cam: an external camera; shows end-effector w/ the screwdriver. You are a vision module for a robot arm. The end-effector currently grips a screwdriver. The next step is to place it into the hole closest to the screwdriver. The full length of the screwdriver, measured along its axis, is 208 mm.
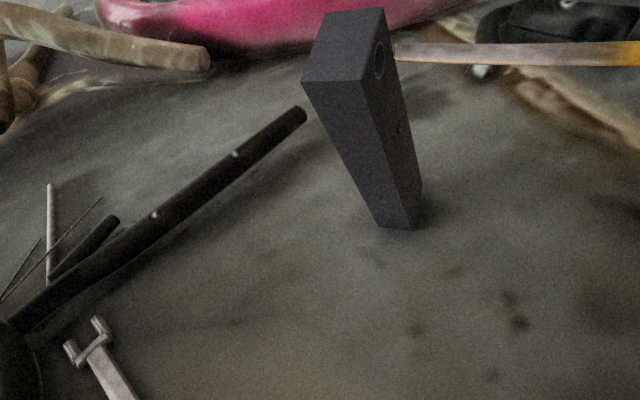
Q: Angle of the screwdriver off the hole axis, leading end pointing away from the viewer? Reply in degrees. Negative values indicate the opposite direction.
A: -10
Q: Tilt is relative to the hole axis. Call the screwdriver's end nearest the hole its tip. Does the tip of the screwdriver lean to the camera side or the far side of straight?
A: It leans to the camera side, by 10°.
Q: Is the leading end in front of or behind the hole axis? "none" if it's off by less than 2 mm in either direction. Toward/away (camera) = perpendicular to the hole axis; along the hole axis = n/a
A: none
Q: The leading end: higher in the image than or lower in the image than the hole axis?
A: Higher
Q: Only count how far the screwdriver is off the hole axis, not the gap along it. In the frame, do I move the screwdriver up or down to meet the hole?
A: down
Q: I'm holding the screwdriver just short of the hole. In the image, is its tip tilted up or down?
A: Up
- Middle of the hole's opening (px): (379, 60)
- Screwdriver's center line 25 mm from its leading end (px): (498, 55)
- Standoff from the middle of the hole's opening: 3.8 mm
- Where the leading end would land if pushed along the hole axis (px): (379, 52)
